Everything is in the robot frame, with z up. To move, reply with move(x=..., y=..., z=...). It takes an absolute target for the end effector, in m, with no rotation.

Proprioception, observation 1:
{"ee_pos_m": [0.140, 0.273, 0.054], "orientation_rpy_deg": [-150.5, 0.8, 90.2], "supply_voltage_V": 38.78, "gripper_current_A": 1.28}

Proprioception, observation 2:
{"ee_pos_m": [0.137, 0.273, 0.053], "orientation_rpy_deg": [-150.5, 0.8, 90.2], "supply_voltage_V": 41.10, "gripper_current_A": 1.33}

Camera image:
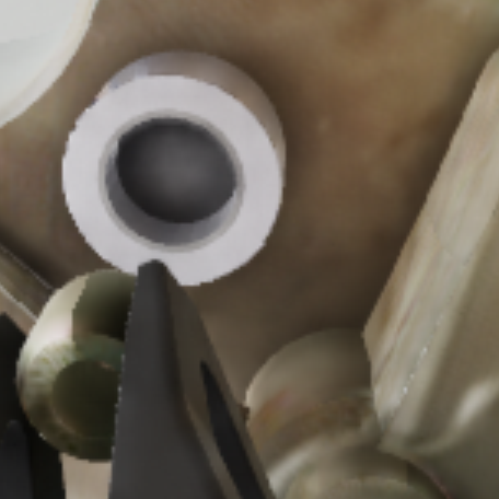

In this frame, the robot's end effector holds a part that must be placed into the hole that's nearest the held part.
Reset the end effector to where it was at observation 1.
move(x=0.140, y=0.273, z=0.054)
